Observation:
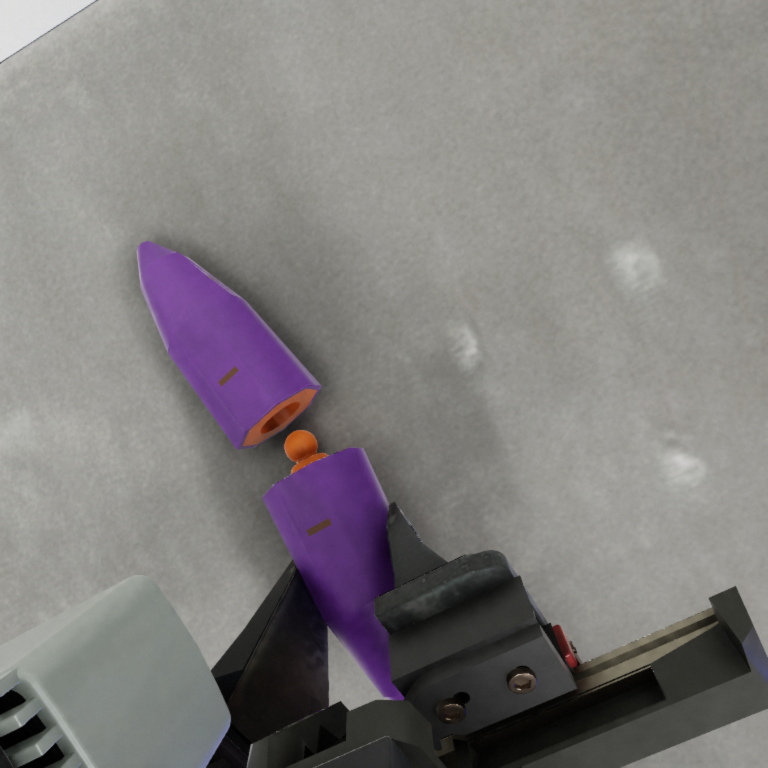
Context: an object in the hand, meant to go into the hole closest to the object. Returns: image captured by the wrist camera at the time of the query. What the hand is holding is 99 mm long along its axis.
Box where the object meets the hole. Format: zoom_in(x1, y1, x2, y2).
zoom_in(230, 370, 440, 580)
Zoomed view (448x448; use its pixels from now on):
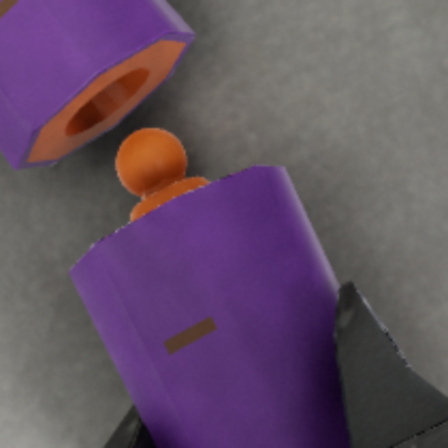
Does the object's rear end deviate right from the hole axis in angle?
no
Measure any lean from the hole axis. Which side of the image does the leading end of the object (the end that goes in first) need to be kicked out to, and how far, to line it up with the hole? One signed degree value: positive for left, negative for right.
12.6°
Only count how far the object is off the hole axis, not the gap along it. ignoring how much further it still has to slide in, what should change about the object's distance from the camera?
make it farther
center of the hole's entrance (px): [107, 101]
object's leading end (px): [136, 132]
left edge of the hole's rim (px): [66, 133]
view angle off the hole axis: 76.9°
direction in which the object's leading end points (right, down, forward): [-0.46, -0.86, 0.22]
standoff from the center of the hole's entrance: 9 mm
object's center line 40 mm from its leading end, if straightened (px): [298, 332]
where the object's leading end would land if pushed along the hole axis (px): [103, 90]
